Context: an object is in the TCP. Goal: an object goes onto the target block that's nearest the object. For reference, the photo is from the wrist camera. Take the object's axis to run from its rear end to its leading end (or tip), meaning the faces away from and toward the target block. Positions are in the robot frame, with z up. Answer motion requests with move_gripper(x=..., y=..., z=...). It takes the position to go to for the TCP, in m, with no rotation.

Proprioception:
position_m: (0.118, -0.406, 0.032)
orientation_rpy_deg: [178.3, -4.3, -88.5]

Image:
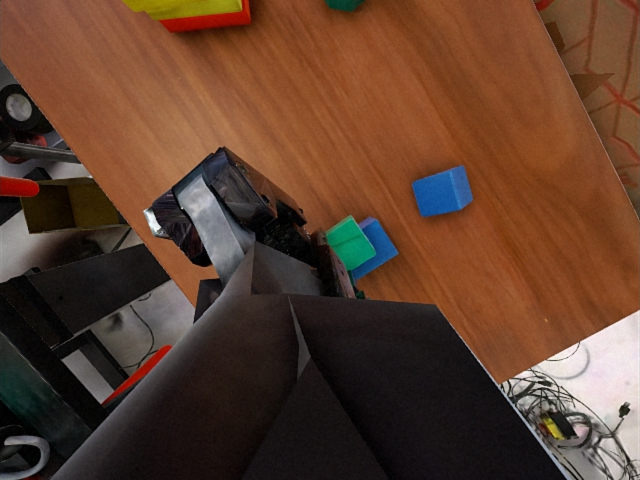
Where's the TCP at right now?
(0.118, -0.406, 0.032)
